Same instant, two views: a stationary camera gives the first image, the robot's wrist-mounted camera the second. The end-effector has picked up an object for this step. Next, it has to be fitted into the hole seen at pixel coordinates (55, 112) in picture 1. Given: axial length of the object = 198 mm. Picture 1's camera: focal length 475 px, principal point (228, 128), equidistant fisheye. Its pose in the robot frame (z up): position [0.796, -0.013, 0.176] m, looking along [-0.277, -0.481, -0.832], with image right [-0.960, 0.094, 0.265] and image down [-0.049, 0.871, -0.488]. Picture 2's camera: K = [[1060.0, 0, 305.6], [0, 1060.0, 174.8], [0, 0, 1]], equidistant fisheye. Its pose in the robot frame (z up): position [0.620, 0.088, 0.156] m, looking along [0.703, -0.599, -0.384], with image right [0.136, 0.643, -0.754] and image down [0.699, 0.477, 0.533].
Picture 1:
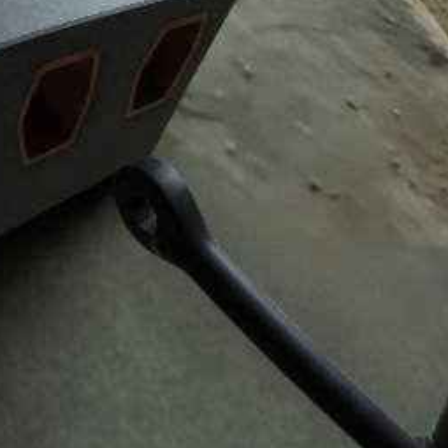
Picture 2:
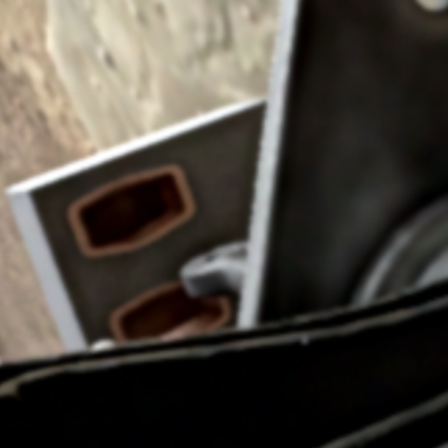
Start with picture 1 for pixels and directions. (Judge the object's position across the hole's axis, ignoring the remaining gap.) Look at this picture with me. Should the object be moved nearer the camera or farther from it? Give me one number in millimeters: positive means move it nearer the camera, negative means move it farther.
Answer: +12.9 mm
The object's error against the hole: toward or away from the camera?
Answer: Away
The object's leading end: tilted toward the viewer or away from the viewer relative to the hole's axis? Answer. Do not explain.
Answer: Away
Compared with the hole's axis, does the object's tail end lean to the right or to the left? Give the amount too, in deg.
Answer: 2° right
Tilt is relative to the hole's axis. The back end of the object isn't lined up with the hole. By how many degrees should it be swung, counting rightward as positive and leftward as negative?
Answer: -2°
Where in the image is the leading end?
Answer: (123, 170)
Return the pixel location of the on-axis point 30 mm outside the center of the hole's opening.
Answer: (164, 255)
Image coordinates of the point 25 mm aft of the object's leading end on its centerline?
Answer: (213, 271)
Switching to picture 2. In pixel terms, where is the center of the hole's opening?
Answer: (172, 318)
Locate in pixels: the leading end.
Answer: (213, 265)
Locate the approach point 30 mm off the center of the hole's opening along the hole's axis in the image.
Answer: (221, 332)
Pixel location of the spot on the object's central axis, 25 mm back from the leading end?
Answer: (252, 271)
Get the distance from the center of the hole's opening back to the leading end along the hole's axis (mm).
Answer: 11.5
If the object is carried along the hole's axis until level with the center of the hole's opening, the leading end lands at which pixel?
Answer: (195, 263)
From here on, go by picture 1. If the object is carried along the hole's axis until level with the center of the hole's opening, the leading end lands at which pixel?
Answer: (89, 125)
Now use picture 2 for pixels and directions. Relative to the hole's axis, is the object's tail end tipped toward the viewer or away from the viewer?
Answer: Toward
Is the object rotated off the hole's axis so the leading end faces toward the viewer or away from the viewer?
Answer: Away
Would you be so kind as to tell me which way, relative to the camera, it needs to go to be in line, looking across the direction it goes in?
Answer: Toward the camera
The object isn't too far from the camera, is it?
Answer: Yes, it is.
